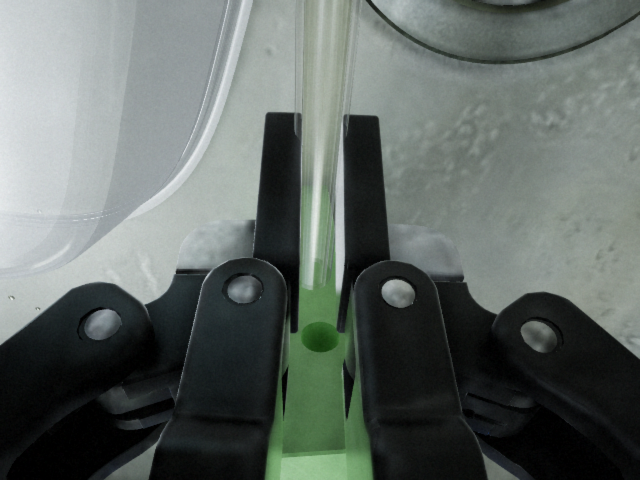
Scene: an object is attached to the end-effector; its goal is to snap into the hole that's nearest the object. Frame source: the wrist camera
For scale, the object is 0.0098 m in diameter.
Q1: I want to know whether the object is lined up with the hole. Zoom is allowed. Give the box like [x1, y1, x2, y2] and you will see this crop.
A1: [210, 100, 510, 400]
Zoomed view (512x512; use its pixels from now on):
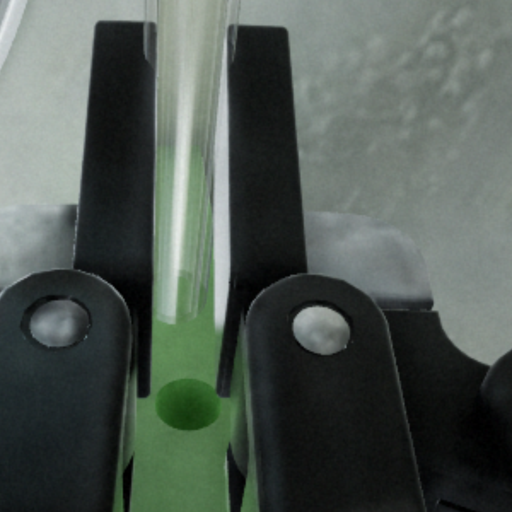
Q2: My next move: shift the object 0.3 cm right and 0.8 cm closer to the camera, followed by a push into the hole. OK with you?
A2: No. Tilt the object's back end 15° farther from the camera, pivoting on its leading end. Then make that move, and guide it straight in.
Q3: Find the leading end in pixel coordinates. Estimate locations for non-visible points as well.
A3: (174, 296)
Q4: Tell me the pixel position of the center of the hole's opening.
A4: (188, 403)
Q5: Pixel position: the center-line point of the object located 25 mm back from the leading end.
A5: (180, 198)
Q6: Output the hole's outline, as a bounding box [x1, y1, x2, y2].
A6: [154, 378, 221, 430]
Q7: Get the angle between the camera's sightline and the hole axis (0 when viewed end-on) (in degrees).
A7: 40
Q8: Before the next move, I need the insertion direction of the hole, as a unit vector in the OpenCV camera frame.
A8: [-0.04, 0.76, 0.65]
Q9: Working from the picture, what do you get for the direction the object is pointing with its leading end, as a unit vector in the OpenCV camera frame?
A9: [-0.04, 0.56, 0.83]
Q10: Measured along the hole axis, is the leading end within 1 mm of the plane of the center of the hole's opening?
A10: No
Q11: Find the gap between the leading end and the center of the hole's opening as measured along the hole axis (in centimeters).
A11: 1.5
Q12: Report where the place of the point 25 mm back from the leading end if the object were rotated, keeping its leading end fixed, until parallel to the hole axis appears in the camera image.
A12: (179, 163)
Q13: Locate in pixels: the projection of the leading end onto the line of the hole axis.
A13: (191, 336)
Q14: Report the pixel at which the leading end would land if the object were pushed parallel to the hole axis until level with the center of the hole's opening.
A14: (171, 364)
